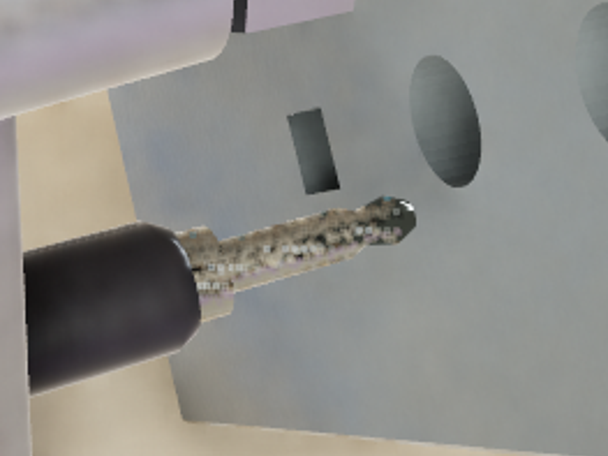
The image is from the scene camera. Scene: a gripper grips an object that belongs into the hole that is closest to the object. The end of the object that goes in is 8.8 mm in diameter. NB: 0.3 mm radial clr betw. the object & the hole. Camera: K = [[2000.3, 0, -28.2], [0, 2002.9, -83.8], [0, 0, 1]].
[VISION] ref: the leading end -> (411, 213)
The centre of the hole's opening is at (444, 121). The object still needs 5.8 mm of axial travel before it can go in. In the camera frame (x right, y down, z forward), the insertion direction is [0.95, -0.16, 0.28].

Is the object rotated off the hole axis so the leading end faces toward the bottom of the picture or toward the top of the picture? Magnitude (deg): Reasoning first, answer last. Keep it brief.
Leading end at (411, 213)
20 mm back along its center line: (137, 291)
If it were straight, that would be at (139, 277)
The difference has a component of 14.5 px toward the bottom of the picture
At about 15.66 px/mm, that's 14.5 / 15.66 = 0.9 mm
Its back end leans asin(0.9 / 20) = 3° that way, so its leading end points toward the top of the picture
Final answer: Up, 3 deg

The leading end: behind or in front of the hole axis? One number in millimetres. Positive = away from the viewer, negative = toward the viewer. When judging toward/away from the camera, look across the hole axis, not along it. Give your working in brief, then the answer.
Leading end at (411, 213), hole at (444, 121)
Gap along the axis ≈ 5.8 mm
Pushed straight in, it lands at (485, 196)
Its miss has a component of 20.9 px toward the viewer
Scale that way ≈ 7.03 px/mm
Offset = 20.9 / 7.03 = 3.0 mm
Final answer: -3.0

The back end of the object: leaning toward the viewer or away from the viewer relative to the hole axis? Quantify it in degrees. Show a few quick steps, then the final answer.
If it were straight, the object would be seen about 63° from end-on
It's seen about 67° from end-on
Its back end leans 67 - 63 = 4° away from the viewer, so its leading end points toward the viewer
Final answer: Away, 4 deg
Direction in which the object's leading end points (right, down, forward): [0.95, -0.22, 0.23]
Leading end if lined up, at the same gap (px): (371, 137)
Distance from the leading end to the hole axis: 6.4 mm
